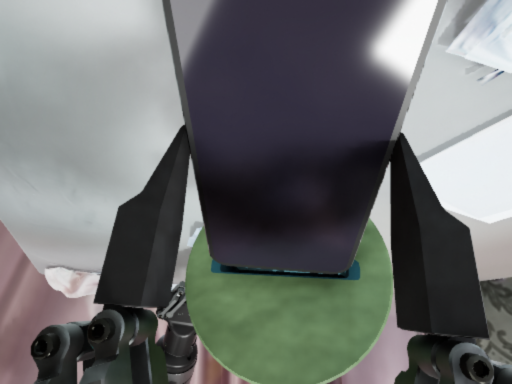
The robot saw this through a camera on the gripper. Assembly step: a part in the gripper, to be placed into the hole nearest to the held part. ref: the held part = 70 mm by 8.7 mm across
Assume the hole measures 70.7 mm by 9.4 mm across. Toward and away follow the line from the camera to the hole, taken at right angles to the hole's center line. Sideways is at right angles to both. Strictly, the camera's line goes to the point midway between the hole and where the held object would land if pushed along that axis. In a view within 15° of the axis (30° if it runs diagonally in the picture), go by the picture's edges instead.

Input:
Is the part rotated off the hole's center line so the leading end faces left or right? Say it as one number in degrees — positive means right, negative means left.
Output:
-18

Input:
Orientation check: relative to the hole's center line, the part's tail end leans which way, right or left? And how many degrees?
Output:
right, 18°

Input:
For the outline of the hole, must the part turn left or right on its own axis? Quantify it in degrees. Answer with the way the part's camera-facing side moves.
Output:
left, 2°

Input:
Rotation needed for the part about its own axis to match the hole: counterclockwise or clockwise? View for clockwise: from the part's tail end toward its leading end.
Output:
clockwise

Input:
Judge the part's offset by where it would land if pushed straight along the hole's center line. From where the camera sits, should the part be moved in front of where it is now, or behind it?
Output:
behind

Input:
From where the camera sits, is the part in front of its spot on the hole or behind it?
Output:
in front

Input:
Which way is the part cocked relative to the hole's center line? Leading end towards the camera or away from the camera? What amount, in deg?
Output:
towards, 12°

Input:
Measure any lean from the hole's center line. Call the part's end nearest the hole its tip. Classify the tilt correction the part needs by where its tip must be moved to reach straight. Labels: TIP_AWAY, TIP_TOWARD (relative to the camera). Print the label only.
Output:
TIP_AWAY
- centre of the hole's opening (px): (281, 266)
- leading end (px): (278, 264)
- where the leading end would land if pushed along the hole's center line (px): (281, 270)
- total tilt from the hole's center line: 21°
